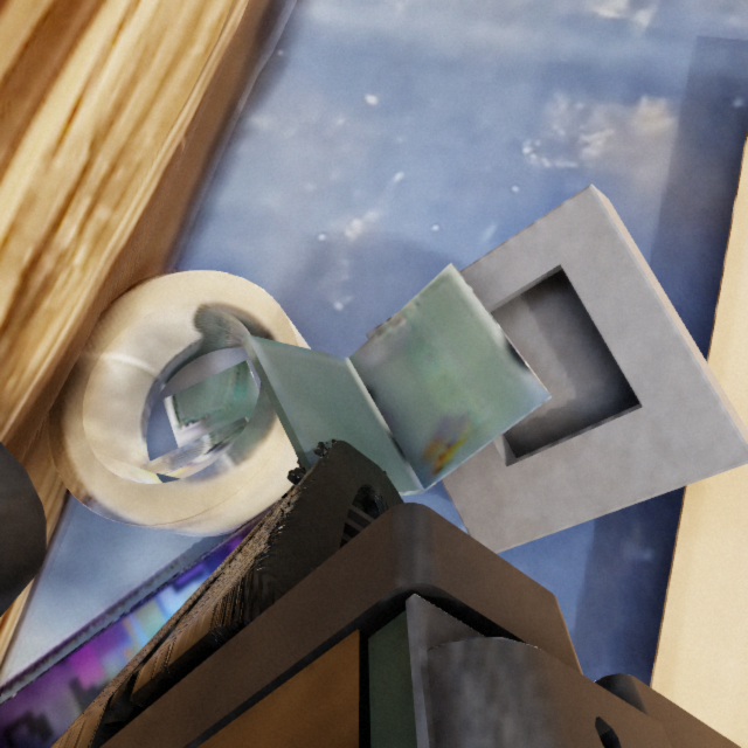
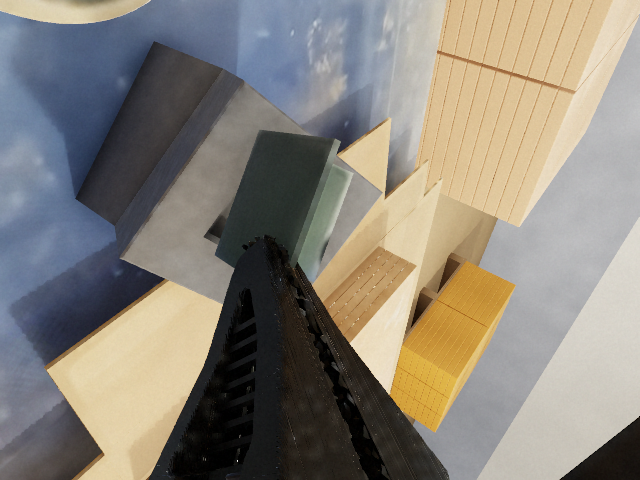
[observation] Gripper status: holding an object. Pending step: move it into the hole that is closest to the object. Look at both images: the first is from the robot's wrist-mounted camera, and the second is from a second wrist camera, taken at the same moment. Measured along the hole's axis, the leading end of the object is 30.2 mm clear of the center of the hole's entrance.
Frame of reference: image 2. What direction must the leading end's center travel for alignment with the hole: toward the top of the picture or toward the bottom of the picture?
down
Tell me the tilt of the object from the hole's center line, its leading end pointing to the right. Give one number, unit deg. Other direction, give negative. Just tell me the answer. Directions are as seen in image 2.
-11
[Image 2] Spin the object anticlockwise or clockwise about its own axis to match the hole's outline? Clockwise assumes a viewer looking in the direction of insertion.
clockwise
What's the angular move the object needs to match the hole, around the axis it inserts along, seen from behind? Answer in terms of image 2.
11 degrees clockwise
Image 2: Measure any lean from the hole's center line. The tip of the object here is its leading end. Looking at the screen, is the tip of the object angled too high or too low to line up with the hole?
Too low
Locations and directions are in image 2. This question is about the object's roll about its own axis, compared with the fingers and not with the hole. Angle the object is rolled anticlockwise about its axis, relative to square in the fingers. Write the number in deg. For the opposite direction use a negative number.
-2
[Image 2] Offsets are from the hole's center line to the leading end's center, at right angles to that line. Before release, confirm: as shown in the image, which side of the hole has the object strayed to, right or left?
Left
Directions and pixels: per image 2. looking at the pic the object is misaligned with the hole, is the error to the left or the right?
to the left
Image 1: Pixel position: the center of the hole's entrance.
[532, 370]
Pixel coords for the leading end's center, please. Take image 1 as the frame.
[438, 378]
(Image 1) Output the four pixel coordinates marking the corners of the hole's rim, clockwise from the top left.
[438, 338], [560, 264], [642, 407], [506, 467]
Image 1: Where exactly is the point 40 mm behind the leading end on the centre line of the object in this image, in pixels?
[350, 357]
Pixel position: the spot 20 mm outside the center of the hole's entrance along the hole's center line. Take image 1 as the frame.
[512, 378]
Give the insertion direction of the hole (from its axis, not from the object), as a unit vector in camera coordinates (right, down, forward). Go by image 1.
[0.50, -0.12, 0.86]
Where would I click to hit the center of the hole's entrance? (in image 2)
[275, 217]
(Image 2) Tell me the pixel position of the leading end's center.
[287, 210]
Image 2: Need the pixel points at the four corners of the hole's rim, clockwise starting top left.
[268, 147], [340, 200], [281, 278], [203, 237]
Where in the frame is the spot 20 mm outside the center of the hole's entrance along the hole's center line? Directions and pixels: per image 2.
[291, 236]
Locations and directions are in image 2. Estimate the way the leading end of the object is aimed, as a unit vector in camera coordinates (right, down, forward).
[-0.57, -0.24, 0.79]
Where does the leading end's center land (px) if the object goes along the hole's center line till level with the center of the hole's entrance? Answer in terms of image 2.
[261, 183]
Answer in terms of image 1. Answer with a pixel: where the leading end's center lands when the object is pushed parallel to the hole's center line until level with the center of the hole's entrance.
[477, 365]
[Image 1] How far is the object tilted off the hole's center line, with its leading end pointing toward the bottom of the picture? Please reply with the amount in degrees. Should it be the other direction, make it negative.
14
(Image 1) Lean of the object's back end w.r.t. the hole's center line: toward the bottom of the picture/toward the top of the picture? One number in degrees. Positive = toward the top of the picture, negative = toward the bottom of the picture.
14
